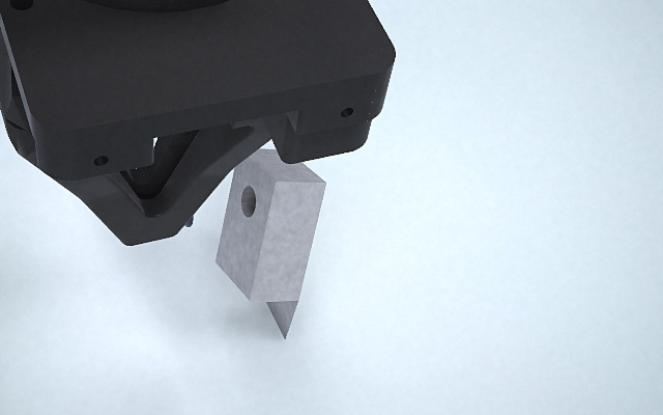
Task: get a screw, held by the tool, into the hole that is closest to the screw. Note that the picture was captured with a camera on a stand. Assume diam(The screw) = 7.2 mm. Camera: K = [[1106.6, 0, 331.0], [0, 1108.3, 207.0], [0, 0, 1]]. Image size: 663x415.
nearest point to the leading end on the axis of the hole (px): x=192, y=201
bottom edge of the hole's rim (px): x=248, y=217
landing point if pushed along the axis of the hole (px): x=244, y=213
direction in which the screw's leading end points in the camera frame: [0.88, -0.08, 0.47]
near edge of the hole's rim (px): x=256, y=201
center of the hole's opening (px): x=248, y=201
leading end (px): x=188, y=213
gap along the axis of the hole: 16.7 mm

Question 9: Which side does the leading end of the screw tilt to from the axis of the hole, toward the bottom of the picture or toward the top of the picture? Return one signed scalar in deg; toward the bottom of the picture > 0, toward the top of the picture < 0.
-5
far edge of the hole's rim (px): x=241, y=201

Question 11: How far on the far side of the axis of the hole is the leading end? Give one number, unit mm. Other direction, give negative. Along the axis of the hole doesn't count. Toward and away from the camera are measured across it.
2.6

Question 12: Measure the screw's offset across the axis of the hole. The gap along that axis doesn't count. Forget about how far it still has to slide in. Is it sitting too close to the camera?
No
